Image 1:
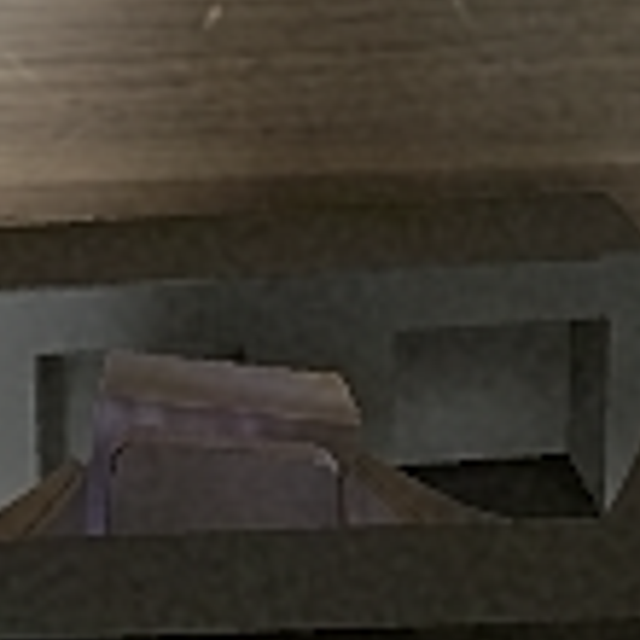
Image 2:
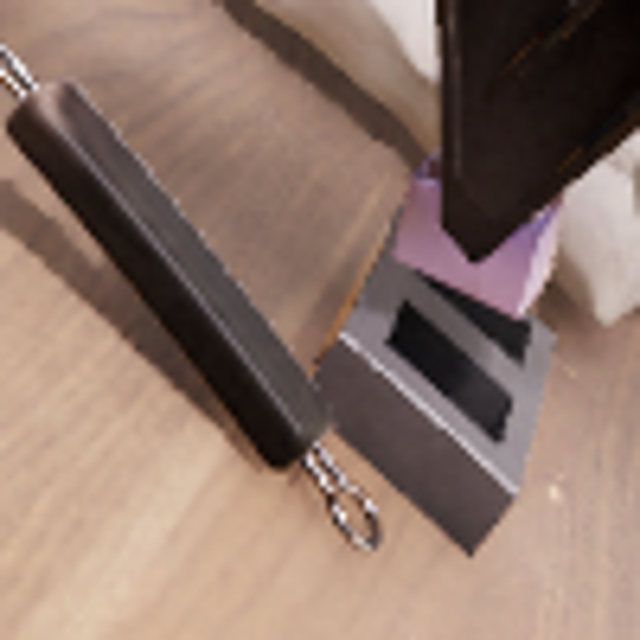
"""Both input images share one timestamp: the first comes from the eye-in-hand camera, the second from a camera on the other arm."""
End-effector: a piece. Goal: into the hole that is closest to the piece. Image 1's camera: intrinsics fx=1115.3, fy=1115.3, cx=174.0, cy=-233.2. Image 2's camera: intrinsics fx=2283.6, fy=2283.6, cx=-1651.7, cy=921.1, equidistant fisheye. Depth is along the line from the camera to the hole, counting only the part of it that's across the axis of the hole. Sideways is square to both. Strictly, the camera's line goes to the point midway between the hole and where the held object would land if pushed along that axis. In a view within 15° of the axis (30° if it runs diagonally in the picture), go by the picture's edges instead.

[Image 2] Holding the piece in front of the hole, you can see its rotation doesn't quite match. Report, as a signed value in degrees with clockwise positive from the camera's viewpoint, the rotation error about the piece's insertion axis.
+7 degrees
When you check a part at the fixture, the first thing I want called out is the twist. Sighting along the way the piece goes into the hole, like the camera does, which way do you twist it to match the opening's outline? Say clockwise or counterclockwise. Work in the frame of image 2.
counterclockwise
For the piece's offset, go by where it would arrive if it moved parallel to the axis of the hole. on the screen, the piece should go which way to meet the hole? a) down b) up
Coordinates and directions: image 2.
a
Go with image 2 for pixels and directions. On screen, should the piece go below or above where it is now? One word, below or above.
below
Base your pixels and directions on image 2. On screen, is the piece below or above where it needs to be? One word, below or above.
above
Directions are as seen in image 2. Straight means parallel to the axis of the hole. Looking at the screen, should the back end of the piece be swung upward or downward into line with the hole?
downward
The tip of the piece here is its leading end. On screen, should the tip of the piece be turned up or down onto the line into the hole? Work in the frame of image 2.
up
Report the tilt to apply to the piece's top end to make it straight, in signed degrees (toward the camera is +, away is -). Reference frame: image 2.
-6°
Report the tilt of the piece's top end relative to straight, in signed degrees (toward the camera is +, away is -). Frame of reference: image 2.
+6°
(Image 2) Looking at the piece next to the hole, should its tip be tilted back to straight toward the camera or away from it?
Its tip should be tilted back toward the camera.
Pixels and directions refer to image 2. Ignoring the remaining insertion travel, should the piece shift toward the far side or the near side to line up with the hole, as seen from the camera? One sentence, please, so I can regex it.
It should shift toward the near side.
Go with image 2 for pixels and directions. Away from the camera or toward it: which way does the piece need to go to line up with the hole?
toward
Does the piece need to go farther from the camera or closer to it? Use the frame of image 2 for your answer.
Closer to the camera, by 7.2 mm.
